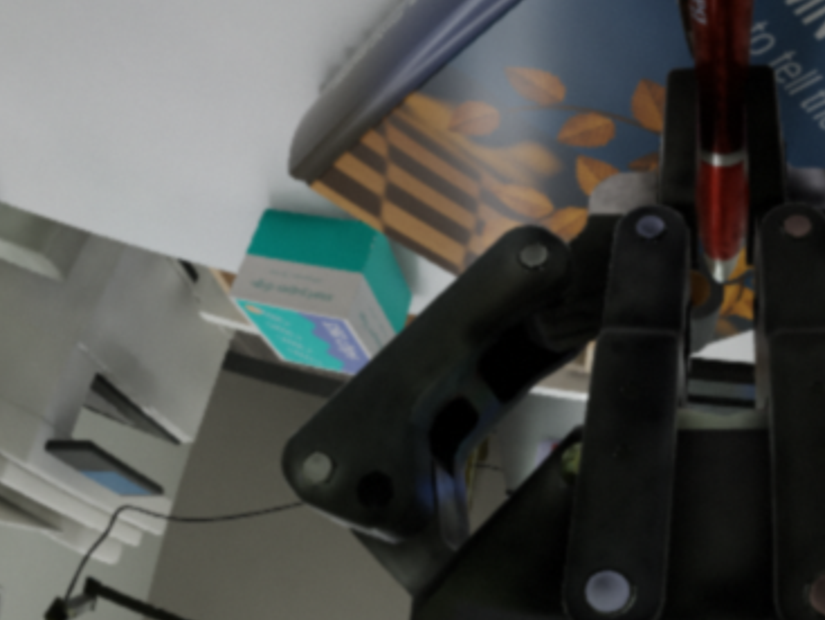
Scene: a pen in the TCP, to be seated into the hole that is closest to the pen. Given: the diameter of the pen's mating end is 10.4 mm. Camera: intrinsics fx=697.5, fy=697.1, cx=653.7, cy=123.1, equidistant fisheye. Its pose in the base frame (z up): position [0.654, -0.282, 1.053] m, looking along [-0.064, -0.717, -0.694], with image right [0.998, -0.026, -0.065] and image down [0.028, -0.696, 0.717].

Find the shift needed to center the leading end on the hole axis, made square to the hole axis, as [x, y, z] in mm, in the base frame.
[-8.2, 0.7, -2.0]
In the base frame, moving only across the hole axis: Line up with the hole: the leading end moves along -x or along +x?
-x
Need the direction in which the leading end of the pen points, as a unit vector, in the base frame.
[0.05, -1.00, 0.02]
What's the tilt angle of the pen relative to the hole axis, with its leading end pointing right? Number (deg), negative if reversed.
8
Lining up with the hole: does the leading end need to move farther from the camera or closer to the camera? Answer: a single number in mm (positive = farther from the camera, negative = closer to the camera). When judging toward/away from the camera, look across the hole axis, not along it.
0.6
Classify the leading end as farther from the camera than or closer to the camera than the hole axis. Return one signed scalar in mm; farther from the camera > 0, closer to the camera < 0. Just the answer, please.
-0.6
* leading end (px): [721, 276]
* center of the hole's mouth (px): [688, 288]
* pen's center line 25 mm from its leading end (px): [721, 223]
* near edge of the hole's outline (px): [684, 305]
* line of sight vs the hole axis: 31 degrees
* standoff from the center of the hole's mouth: 11.1 mm
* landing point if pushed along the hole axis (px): [715, 296]
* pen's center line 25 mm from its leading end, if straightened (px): [734, 225]
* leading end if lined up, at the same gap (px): [692, 268]
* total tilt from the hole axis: 8 degrees
